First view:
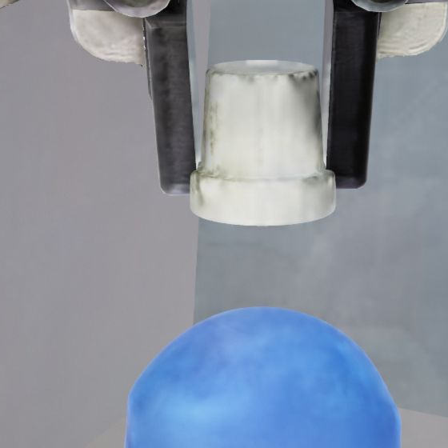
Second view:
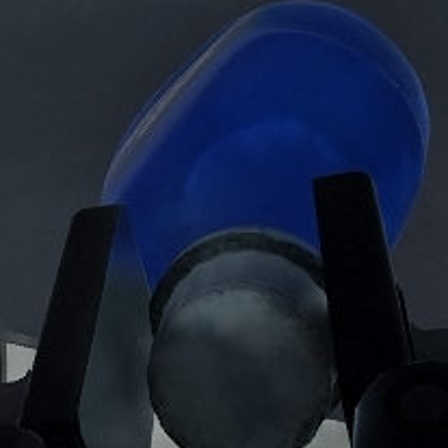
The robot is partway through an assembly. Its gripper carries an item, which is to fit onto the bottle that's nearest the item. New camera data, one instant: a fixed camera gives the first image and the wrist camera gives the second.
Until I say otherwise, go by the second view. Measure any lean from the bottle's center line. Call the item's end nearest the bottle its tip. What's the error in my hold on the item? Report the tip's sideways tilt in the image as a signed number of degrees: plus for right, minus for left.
4°
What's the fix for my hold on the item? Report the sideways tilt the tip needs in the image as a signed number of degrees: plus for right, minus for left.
-4°
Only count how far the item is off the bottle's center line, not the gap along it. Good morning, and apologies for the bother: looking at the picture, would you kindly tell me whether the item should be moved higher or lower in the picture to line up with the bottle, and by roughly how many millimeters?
Higher, by 7 mm
